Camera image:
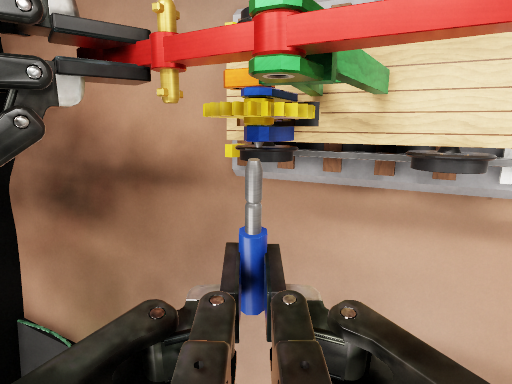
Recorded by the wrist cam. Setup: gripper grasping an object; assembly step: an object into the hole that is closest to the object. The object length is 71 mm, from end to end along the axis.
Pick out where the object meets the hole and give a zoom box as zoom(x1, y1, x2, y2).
zoom(140, 40, 360, 260)
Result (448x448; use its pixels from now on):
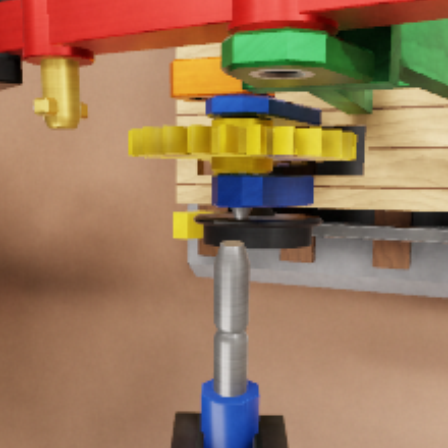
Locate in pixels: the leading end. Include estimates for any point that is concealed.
[232, 243]
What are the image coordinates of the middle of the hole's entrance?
[281, 73]
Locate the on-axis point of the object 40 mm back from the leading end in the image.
[229, 424]
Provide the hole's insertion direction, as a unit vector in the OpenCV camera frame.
[0.01, -0.98, -0.19]
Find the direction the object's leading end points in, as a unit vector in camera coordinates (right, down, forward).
[0.02, -0.93, -0.37]
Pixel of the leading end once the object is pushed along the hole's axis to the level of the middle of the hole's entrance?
[233, 73]
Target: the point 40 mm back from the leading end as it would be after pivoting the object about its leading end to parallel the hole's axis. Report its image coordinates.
[230, 441]
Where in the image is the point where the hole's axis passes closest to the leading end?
[278, 243]
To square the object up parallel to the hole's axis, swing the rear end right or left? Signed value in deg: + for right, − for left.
1
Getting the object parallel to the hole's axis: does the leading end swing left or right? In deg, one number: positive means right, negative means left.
-1
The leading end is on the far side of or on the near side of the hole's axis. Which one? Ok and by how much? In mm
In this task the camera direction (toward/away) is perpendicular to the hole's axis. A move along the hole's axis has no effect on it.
Hard to tell from this view: somewhere between 4.0 mm to the near side and 6.0 mm to the far side. A closer look or another angle would help.
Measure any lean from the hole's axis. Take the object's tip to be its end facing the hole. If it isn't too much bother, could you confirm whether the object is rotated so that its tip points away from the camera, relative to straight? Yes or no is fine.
No
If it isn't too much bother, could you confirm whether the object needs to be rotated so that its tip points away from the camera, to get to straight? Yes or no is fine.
Yes
